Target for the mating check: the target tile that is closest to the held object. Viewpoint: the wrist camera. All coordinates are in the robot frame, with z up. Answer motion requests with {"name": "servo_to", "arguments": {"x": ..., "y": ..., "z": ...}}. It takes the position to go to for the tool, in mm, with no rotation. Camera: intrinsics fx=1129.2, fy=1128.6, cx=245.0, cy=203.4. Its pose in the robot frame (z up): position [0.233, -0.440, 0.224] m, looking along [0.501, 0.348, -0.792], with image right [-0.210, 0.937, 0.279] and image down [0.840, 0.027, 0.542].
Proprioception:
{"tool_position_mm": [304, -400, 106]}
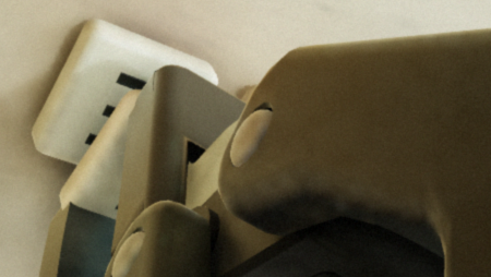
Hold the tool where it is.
{"name": "servo_to", "arguments": {"x": 304, "y": -400, "z": 106}}

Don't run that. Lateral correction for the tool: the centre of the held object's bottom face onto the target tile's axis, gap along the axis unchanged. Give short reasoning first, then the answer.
Now at [304, -400, 106]
Move by [-3, -3, 0]
x: 304 - 3 = 301
y: -400 - 3 = -403
z: 106 + 0 = 106
Answer: {"name": "servo_to", "arguments": {"x": 301, "y": -403, "z": 106}}
